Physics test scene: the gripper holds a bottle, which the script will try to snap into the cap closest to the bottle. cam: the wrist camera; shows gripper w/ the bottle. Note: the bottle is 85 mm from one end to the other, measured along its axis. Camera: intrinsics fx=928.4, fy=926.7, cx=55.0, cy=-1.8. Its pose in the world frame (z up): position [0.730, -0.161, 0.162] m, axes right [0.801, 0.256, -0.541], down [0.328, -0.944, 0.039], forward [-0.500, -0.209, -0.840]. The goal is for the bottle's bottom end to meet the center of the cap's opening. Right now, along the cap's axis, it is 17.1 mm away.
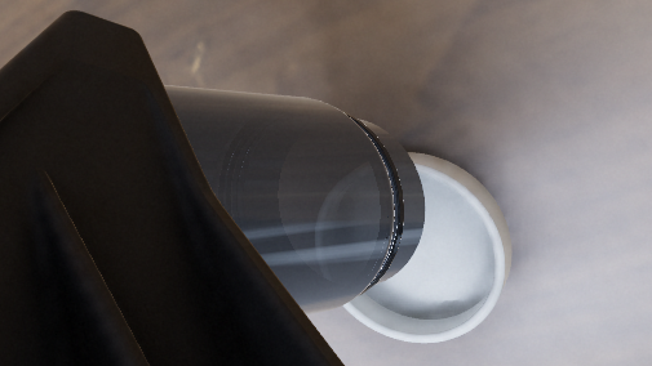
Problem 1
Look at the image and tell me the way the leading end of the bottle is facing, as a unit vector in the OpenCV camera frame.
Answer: [0.76, 0.12, 0.64]
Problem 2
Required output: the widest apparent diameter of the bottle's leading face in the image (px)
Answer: 171 px
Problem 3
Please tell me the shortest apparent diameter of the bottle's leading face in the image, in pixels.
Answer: 145 px
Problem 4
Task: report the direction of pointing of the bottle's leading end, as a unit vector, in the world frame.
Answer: [0.33, -0.05, -0.94]
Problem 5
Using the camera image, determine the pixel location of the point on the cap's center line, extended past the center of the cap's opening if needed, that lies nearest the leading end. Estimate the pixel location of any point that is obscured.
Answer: [382, 278]
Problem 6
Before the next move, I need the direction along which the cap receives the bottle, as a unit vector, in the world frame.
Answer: [0.00, 0.00, -1.00]
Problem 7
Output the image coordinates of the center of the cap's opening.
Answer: [404, 252]
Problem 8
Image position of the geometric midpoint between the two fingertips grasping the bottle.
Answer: [17, 100]
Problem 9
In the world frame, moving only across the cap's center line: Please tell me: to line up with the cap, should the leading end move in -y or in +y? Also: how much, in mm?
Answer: -y, 10.5 mm
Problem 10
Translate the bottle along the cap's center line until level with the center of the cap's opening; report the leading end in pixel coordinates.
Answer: [370, 181]
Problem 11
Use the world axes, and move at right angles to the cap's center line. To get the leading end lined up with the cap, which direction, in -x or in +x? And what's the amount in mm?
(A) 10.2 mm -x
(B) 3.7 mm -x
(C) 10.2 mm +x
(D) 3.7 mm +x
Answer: C
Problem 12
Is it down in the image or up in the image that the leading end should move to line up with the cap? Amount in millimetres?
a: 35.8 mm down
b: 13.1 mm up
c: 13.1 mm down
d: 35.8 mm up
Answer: c
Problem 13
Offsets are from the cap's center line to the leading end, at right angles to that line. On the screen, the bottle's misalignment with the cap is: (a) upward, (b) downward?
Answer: (a) upward
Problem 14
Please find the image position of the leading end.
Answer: [346, 200]
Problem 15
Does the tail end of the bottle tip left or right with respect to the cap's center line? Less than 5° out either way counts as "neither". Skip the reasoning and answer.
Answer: Left
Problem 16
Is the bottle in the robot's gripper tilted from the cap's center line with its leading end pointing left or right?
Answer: Right
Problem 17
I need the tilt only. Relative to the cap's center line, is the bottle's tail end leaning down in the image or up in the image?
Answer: Up
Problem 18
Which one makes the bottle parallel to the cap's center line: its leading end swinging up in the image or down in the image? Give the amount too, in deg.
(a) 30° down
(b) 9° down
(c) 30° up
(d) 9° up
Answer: d
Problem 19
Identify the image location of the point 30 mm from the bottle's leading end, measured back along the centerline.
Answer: [242, 204]
